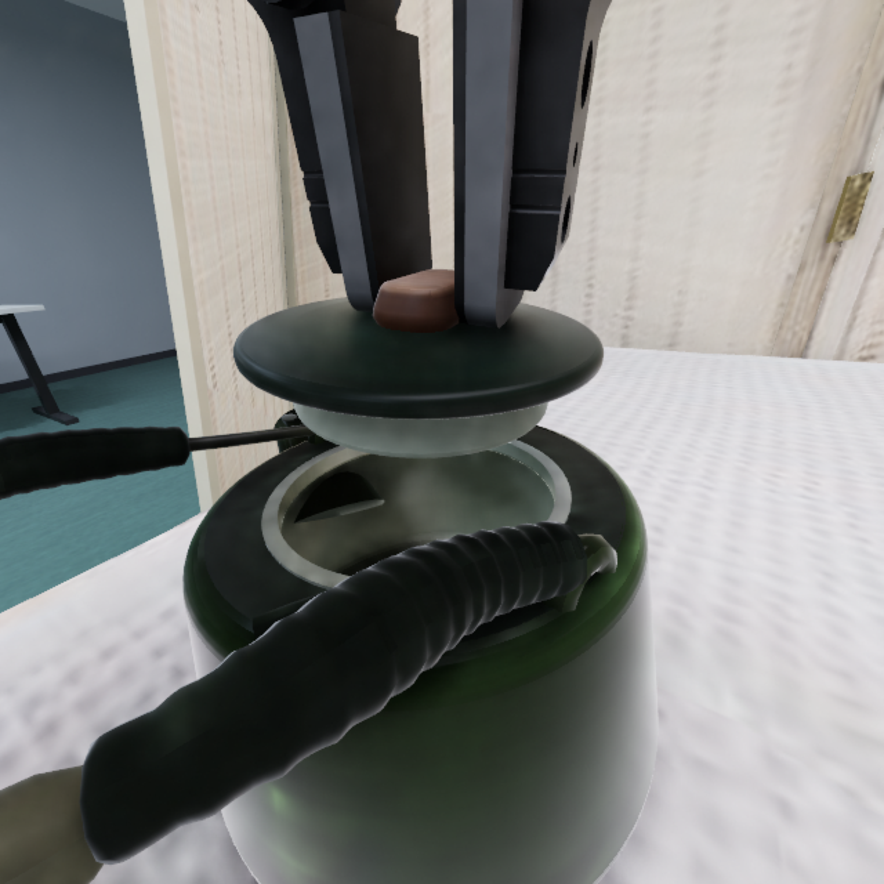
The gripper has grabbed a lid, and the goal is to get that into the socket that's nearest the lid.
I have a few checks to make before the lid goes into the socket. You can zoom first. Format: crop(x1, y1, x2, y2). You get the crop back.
crop(150, 230, 650, 730)
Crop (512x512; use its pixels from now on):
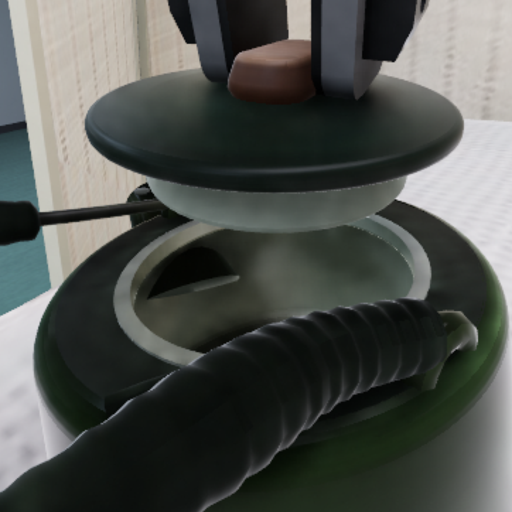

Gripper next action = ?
Tilt the lid's upper end 4 deg to the left and 6 deg further from the camera, pivoting on its bottom. Move the lid 2.6 mm to the left and 3.9 mm nearer to the camera. Then push it straight in.

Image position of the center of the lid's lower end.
[278, 168]

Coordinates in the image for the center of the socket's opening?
[273, 258]

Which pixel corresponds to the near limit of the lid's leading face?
[286, 237]

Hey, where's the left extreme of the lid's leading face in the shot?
[150, 171]

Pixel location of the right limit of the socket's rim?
[408, 245]

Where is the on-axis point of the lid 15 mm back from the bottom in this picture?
[278, 87]

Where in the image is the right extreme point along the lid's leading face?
[399, 166]

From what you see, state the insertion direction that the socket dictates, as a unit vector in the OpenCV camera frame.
[0.06, 0.91, 0.41]

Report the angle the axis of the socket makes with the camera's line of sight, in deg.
60

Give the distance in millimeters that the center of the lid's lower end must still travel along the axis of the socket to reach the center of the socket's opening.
17.0 mm

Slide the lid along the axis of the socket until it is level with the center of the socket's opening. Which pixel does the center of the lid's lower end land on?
[285, 247]
